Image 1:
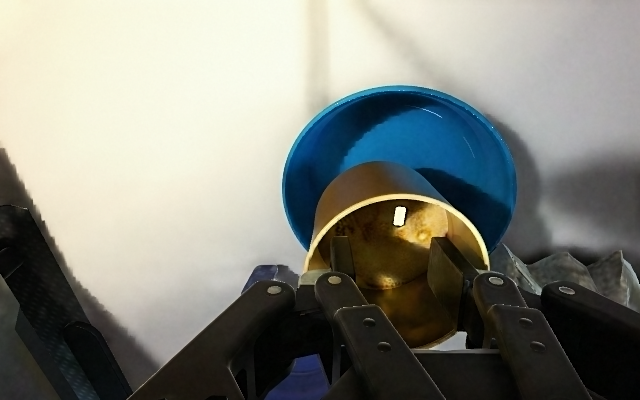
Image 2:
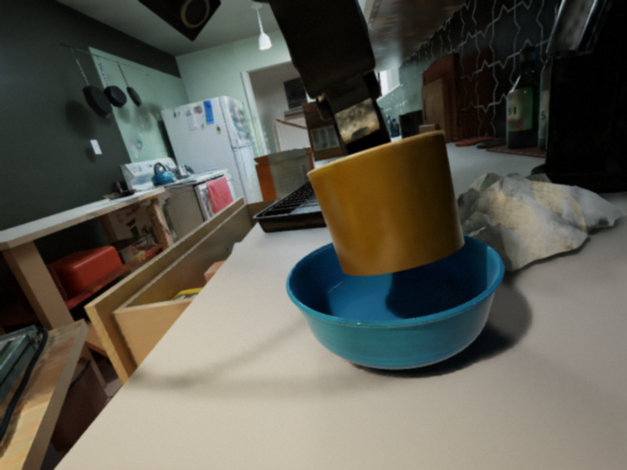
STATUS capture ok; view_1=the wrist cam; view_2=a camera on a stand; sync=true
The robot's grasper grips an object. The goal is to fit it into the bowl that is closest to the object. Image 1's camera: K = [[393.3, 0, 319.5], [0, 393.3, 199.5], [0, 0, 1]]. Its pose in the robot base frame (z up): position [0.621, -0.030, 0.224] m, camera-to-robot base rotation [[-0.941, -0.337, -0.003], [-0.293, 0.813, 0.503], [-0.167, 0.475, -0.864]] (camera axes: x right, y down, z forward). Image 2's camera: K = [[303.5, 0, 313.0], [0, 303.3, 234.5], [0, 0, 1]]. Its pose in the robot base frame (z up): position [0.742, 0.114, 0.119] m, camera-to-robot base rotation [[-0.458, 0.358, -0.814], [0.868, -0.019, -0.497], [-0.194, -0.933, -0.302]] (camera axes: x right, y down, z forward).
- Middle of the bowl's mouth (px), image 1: x=392, y=202
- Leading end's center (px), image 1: x=377, y=222
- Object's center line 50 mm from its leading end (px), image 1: x=393, y=275
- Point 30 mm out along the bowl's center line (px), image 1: x=392, y=234
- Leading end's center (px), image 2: x=399, y=254
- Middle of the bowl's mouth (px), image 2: x=384, y=262
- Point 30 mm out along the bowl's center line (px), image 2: x=378, y=213
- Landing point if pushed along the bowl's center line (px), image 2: x=400, y=266
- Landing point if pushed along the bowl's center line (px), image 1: x=378, y=215
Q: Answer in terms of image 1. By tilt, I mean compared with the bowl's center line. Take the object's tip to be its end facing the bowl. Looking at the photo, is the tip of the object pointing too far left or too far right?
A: It's pointing too far left.
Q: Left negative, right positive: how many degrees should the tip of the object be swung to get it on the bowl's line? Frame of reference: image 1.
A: 9°
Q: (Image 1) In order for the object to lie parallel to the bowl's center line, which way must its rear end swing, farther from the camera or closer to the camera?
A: Farther
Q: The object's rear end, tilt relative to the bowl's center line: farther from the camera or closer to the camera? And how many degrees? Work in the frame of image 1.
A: Closer, 7 degrees
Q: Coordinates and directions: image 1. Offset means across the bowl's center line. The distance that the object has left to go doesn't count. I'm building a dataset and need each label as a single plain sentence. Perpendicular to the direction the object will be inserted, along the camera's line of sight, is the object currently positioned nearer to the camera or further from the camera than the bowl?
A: It is positioned further from the camera.
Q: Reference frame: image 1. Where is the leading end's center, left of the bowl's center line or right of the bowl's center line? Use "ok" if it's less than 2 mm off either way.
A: Left
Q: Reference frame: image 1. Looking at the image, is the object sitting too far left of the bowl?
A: Yes
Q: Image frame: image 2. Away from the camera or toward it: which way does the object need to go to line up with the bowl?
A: away
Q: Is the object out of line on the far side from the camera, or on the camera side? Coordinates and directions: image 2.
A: On the camera side, 6.9 mm.
